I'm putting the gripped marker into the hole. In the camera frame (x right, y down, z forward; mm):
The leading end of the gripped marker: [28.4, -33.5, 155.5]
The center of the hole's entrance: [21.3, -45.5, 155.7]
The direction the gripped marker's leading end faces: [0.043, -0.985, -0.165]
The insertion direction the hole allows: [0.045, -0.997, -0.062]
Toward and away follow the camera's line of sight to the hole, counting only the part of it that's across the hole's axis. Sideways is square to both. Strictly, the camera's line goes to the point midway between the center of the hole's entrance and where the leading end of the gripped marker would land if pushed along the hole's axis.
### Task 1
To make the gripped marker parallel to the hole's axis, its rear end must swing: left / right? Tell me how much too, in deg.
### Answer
1° right
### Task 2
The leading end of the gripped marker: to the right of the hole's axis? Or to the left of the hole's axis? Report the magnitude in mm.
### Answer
7.8 mm right
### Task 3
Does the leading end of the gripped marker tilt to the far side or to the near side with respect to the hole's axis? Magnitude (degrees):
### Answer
6° to the near side
